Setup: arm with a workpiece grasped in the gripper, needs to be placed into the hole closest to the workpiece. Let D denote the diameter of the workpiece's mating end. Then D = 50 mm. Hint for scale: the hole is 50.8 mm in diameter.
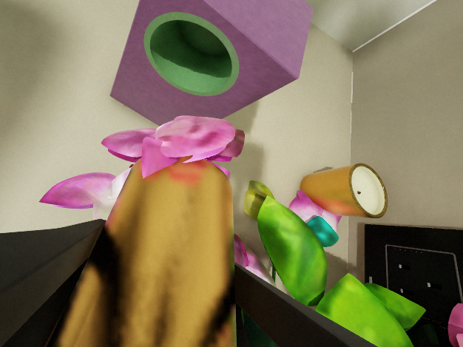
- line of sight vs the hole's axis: 48°
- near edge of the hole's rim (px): (201, 26)
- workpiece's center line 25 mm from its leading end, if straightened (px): (158, 236)
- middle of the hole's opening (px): (189, 61)
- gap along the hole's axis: 65.4 mm
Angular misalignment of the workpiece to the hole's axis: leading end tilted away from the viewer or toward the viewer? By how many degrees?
19° away
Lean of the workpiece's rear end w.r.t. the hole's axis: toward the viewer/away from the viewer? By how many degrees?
19° toward
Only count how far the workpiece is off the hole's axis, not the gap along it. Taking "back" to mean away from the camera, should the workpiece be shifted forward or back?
forward
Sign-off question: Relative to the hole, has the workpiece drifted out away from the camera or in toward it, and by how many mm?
Out away from the camera, 2.1 mm
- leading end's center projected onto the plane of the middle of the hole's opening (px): (223, 81)
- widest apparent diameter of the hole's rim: 89 px
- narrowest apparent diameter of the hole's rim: 63 px
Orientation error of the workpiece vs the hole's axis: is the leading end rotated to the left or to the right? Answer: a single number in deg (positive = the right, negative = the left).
-7
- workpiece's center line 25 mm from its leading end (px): (169, 236)
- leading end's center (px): (181, 181)
